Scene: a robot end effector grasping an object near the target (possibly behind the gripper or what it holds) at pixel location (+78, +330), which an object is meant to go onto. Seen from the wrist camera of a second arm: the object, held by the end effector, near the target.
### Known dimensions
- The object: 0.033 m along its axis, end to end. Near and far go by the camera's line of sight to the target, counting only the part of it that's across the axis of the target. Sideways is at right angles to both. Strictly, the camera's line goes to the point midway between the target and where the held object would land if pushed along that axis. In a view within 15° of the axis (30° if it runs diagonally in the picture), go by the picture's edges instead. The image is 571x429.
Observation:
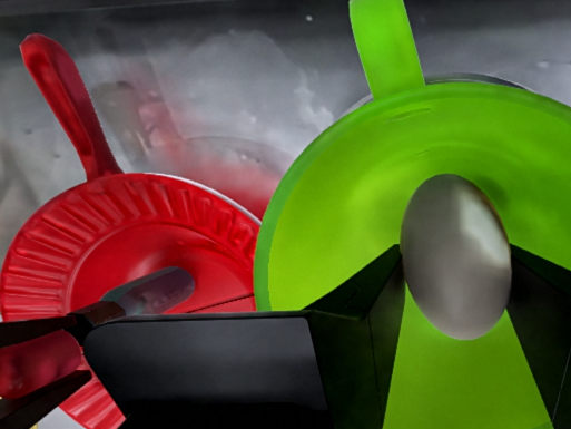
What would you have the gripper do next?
Swing the object's rear end 7° down in the image and 10° closer to the camera, pivoting on its leading end. Shift the object 4.9 mm up in the image and 2.9 mm closer to the camera. Then guide it straight on.

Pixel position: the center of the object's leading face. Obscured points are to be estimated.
[63, 350]

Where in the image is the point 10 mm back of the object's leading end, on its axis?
[27, 364]

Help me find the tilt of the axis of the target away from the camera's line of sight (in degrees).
54

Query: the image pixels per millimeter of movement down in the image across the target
2.4

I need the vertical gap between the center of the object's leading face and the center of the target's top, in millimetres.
6.0

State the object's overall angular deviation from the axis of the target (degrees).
12
